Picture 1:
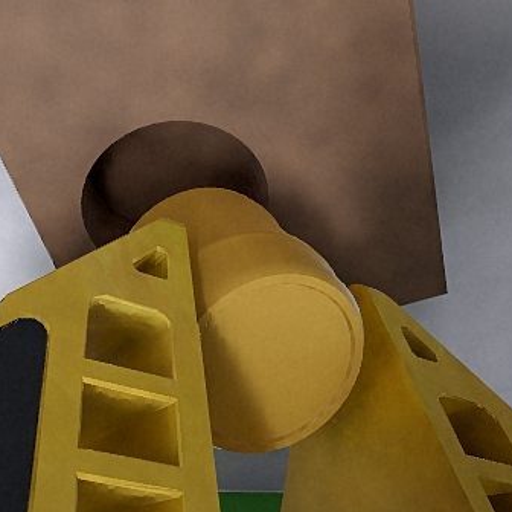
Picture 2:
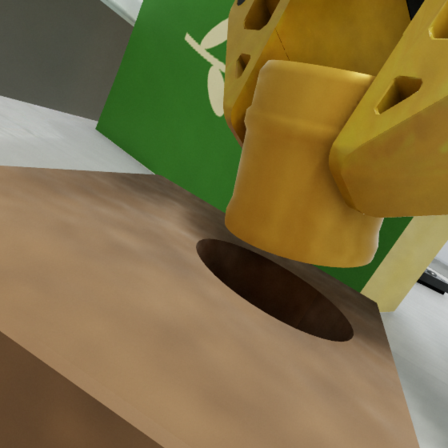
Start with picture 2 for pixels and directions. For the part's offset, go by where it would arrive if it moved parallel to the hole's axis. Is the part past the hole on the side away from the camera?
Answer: Yes
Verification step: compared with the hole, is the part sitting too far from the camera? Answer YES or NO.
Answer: YES
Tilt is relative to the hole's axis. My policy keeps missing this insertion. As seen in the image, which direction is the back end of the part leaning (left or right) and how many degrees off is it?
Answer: Left, 15 degrees
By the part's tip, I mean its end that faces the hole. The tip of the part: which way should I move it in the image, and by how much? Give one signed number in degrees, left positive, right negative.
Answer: 15°
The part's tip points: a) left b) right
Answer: b
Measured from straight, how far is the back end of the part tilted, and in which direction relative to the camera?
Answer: 9°, toward the camera
